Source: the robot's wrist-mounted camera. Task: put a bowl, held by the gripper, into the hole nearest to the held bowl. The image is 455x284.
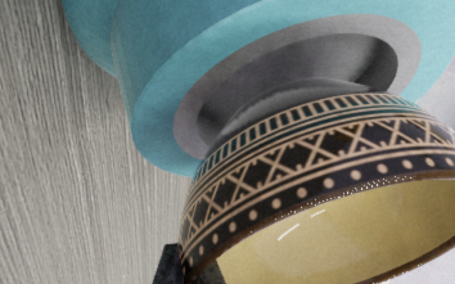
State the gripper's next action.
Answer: Swing the bowl's back end 6° away from the camera, pivoting on its leading end. Move the bowl 5.5 mm right and 0.9 mm toward the camera. Then guide it straight in.
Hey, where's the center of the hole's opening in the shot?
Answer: (297, 103)
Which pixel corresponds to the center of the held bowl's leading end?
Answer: (289, 121)
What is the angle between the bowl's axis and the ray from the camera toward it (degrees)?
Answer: 58°
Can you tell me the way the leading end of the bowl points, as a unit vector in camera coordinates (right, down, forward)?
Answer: [-0.26, -0.86, 0.44]
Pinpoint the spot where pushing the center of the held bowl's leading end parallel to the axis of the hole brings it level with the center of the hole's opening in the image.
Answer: (284, 109)
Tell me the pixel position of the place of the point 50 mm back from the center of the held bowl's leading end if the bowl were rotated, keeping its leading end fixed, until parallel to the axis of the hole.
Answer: (331, 237)
